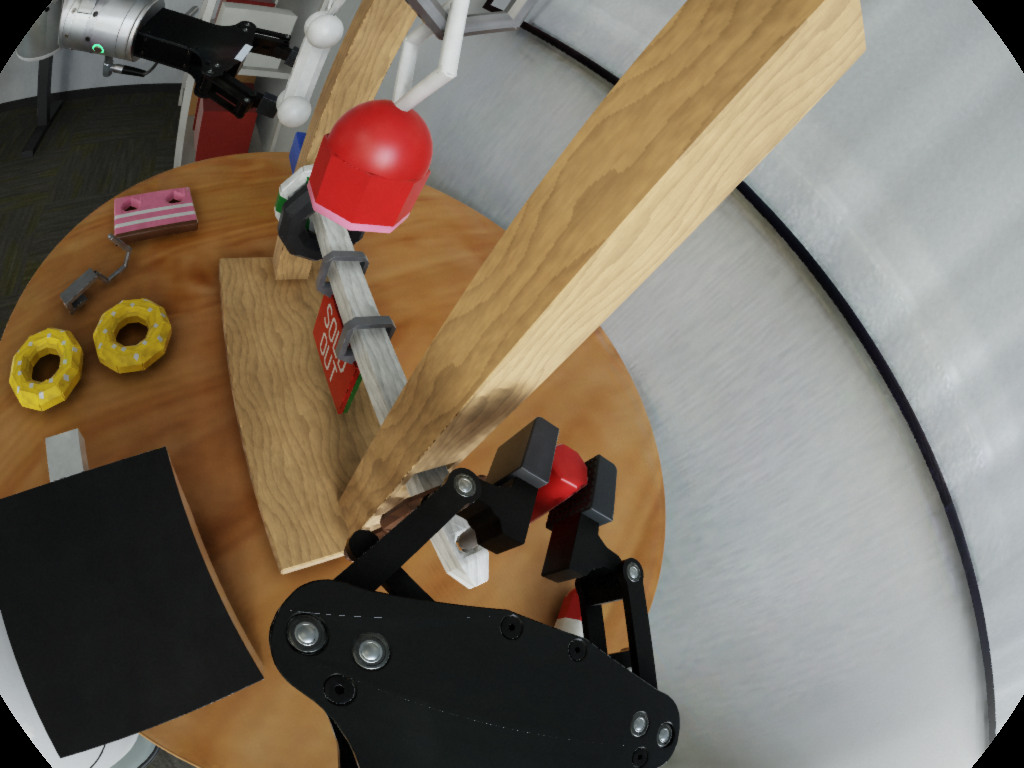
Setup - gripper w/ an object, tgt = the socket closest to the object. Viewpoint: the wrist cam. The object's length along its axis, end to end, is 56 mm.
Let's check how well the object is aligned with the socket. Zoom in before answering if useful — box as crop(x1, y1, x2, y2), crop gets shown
crop(410, 510, 510, 610)
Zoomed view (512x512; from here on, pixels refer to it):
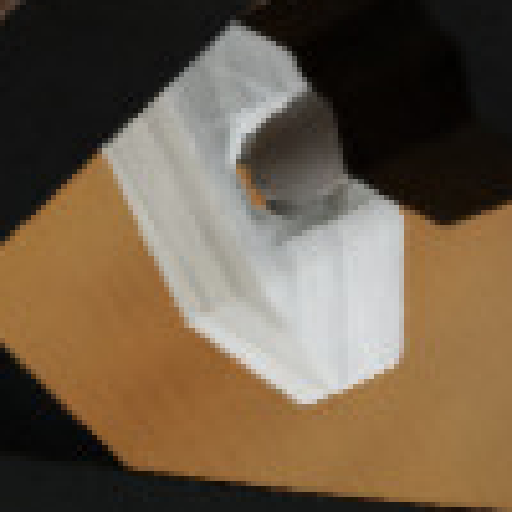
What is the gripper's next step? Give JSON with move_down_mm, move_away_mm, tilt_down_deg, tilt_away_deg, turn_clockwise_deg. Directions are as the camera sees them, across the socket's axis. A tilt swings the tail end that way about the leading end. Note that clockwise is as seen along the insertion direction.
{"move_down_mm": 0.0, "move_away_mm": 4.7, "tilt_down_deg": 3, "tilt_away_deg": -8, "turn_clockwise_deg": 0}
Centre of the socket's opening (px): [290, 163]
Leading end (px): [262, 180]
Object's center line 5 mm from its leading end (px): [300, 153]
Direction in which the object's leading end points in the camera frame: [-0.58, 0.62, 0.53]
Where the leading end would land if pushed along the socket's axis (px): [240, 193]
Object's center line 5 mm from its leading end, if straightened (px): [295, 160]
